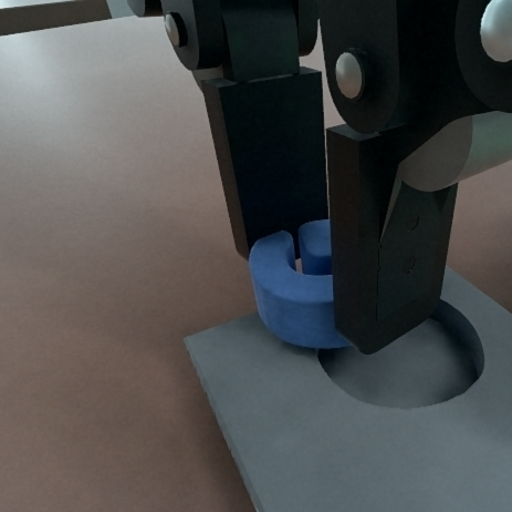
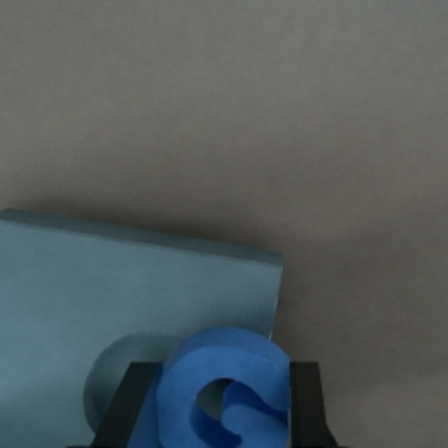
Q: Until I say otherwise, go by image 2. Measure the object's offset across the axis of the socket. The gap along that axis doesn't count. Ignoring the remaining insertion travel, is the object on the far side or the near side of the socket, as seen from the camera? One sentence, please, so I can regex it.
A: It is on the near side.
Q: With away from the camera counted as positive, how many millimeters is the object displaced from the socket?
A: -9 mm
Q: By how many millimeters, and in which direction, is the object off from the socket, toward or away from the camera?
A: 9 mm toward the camera
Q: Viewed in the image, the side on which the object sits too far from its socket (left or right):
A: Right
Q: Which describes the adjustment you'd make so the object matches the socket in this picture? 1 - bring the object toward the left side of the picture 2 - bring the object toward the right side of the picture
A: 1
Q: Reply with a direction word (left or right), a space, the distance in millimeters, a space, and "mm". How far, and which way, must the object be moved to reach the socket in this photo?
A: left 16 mm
